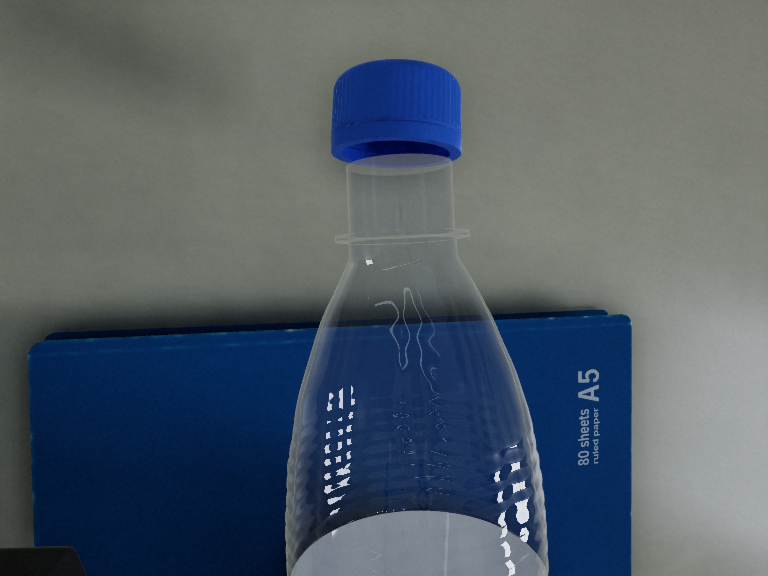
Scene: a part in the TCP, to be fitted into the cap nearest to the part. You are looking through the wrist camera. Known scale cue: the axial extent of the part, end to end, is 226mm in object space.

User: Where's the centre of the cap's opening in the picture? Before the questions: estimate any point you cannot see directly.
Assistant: (396, 154)
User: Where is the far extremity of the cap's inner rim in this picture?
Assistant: (395, 166)
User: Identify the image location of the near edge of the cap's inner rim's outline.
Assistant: (396, 140)
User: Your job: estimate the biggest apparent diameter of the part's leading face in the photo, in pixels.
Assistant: 106
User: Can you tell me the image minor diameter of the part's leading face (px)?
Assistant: 21
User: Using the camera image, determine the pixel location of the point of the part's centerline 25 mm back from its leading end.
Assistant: (403, 270)
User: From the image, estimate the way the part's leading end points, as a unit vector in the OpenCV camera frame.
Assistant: [-0.05, -1.00, -0.03]
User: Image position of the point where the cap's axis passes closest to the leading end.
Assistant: (395, 167)
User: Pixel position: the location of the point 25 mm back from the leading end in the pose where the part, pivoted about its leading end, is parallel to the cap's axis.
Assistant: (397, 270)
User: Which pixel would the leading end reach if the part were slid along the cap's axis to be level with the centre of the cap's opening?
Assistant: (399, 152)
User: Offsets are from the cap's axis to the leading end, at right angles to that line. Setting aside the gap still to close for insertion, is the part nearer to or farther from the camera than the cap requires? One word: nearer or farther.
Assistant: nearer
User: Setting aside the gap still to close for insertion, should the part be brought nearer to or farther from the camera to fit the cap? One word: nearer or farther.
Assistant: farther
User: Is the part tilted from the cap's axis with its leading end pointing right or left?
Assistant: left
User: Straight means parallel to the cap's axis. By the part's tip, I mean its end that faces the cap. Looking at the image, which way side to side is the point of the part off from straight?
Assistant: Left
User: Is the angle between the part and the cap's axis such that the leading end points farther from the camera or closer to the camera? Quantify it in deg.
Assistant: 1° closer
